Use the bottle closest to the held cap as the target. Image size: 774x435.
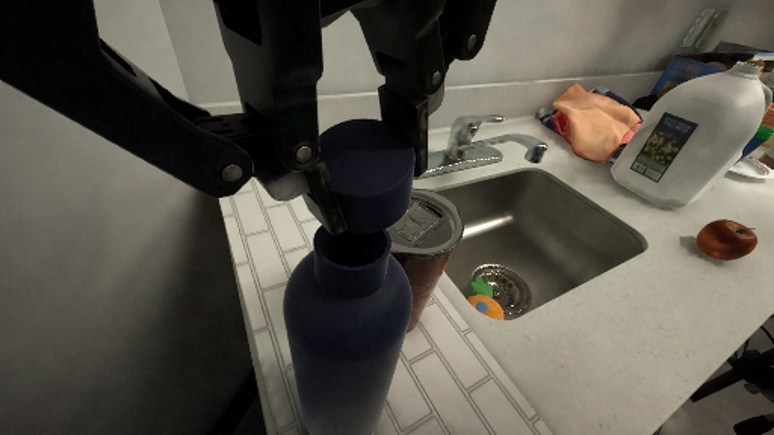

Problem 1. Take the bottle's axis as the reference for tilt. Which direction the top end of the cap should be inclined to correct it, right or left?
It should be inclined to the right.

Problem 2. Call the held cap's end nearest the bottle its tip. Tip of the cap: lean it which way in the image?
Left

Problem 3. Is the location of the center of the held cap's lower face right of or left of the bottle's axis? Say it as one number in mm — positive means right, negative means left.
5

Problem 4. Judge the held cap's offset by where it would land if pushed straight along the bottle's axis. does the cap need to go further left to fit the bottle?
yes

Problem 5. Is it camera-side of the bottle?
No.

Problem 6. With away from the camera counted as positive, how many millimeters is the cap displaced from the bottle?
14 mm

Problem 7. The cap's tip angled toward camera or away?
away

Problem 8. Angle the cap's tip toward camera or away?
toward

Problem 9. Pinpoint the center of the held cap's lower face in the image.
[365, 194]

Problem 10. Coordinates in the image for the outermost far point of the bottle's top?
[355, 214]

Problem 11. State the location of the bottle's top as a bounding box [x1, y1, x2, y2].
[313, 214, 391, 270]

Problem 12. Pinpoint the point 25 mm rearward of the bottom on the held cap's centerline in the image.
[362, 157]

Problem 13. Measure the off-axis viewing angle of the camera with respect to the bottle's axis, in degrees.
45 degrees

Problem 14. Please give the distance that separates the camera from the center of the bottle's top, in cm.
14.8 cm

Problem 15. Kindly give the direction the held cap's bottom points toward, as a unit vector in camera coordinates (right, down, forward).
[0.00, 0.53, 0.85]

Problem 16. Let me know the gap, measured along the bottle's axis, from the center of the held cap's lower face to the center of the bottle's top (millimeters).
17 mm

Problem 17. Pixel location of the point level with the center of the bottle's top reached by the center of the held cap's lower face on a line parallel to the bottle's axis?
[363, 221]

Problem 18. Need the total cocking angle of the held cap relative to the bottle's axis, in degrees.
18 degrees
